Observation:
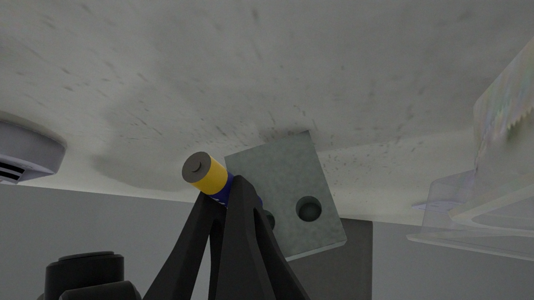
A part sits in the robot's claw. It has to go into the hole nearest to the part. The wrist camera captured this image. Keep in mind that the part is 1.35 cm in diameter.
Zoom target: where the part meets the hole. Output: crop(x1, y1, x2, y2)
crop(180, 130, 300, 250)
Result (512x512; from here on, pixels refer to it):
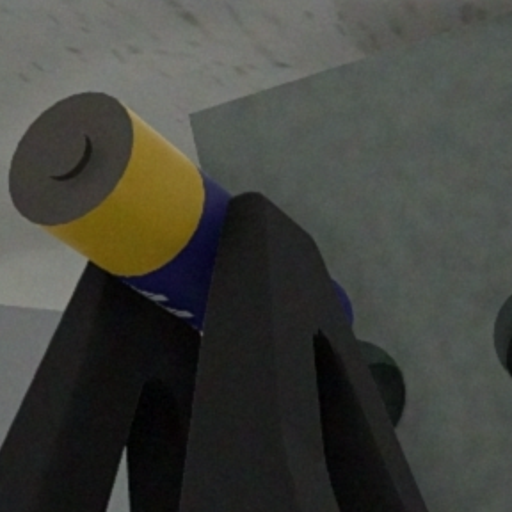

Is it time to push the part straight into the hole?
No. Swing the part's rear end 13° right and 9° down in the image, pivoting on its leading end. Shift the part 1.7 mm right and 5.1 mm down in the image. Then guide it straight in.
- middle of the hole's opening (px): (351, 395)
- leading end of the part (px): (302, 328)
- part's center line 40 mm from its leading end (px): (120, 194)
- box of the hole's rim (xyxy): [297, 339, 405, 451]
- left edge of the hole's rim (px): (297, 396)
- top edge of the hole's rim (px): (351, 339)
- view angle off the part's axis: 33°
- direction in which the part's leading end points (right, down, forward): [0.40, 0.47, 0.79]

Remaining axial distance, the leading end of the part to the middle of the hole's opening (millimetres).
Hard to tell when looking along the axis: about 5 to 24 mm. A look from the side would settle it.
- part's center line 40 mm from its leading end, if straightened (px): (204, 250)
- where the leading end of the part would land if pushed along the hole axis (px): (339, 356)
